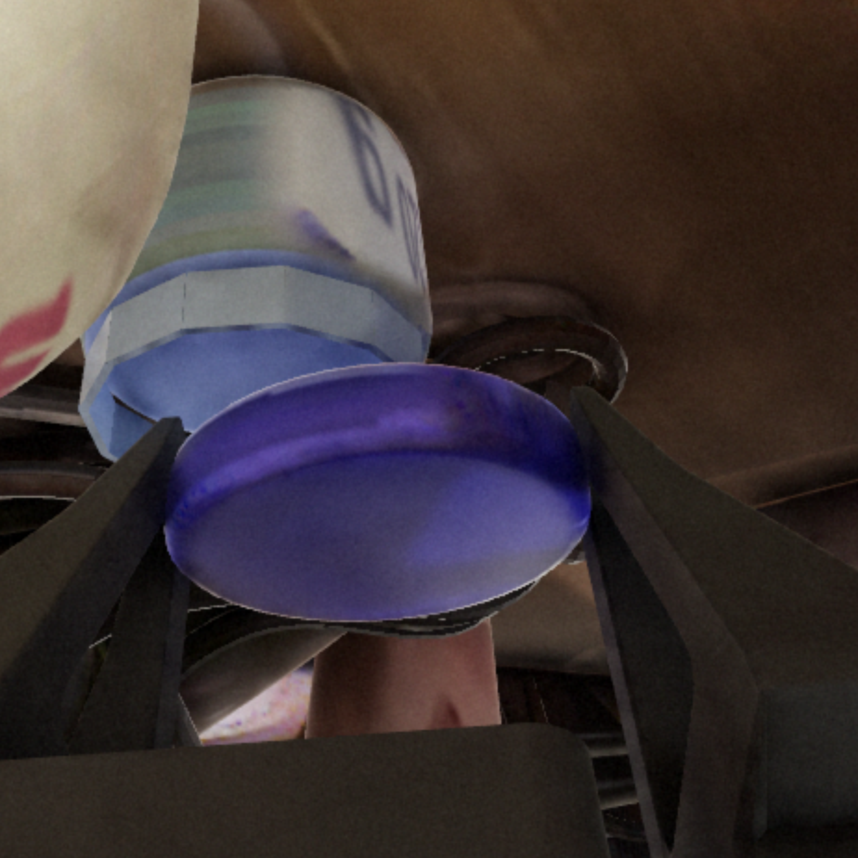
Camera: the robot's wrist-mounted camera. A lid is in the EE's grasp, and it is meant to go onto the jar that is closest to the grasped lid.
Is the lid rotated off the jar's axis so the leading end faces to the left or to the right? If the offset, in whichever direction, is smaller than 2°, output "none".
none

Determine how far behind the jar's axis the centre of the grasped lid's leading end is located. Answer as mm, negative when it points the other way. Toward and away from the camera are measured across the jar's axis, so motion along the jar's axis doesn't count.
-5

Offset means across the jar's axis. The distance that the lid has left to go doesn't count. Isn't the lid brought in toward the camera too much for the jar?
Yes

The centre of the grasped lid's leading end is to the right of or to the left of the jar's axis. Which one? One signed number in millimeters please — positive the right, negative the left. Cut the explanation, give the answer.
18

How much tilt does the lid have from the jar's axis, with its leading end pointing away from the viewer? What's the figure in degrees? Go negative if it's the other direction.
0
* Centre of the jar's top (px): (257, 422)
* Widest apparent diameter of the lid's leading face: 398 px
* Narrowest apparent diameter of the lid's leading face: 190 px
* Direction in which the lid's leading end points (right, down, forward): [-0.06, -0.78, 0.62]
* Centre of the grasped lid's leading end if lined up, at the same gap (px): (256, 484)
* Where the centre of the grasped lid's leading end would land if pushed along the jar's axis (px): (376, 402)
